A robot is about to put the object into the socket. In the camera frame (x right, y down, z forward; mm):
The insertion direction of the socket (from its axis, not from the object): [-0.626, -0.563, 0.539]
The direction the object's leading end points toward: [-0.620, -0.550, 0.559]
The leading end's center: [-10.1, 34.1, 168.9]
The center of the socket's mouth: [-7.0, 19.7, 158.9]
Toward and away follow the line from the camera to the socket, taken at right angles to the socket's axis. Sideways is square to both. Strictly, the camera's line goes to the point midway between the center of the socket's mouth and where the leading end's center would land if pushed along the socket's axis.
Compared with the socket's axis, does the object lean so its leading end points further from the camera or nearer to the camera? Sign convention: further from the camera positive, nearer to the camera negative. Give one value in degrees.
1

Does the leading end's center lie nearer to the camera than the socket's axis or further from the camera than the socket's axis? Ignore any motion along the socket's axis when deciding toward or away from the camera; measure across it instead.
further

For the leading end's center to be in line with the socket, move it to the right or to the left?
right
